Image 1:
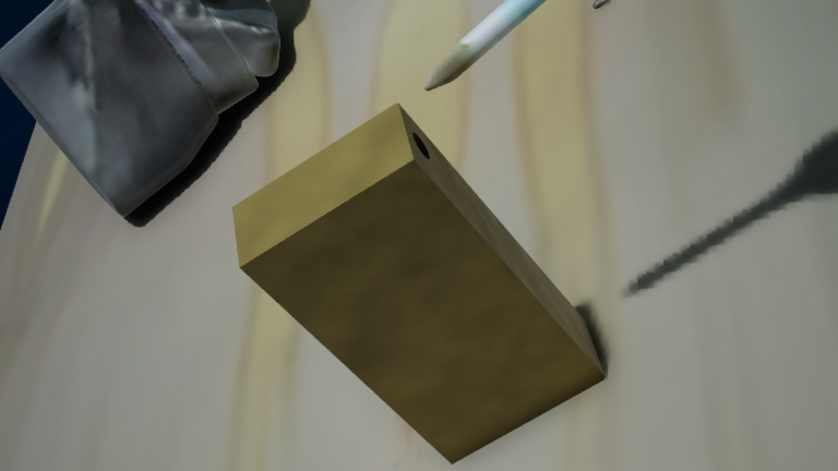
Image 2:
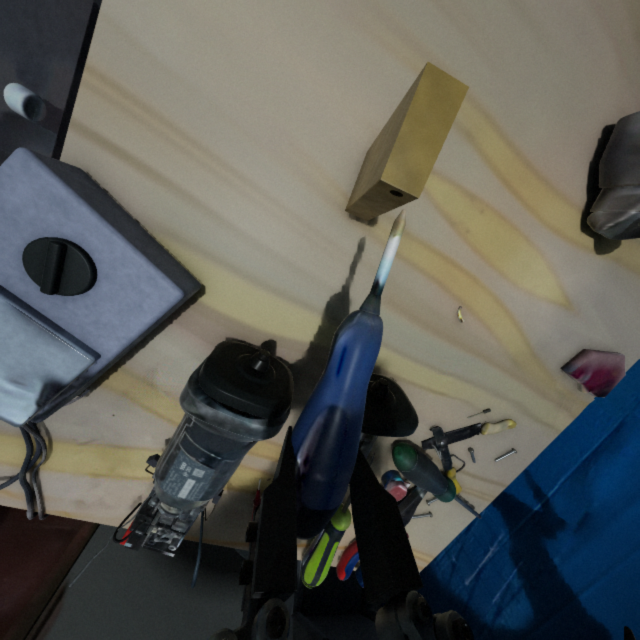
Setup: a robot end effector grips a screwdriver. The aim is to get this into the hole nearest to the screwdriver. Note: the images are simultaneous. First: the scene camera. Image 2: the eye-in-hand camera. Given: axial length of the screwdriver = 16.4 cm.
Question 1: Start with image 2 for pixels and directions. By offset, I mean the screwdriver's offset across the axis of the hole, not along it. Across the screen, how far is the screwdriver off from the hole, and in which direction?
6 mm to the right
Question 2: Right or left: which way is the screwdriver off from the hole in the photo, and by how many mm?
Right, 6 mm
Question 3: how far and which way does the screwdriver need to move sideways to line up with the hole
6 mm left
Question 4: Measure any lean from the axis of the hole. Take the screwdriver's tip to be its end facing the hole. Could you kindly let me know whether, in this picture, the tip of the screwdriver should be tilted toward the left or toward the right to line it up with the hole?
The tip should be tilted toward the right.
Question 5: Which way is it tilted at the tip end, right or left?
left
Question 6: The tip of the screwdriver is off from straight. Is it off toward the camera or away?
away
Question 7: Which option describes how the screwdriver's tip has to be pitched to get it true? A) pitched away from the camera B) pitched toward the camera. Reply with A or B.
B
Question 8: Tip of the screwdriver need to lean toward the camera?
Yes
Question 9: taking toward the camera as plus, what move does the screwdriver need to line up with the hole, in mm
-8 mm
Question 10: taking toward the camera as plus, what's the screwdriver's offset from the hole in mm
+8 mm
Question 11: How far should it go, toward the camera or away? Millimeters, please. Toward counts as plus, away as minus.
-8 mm
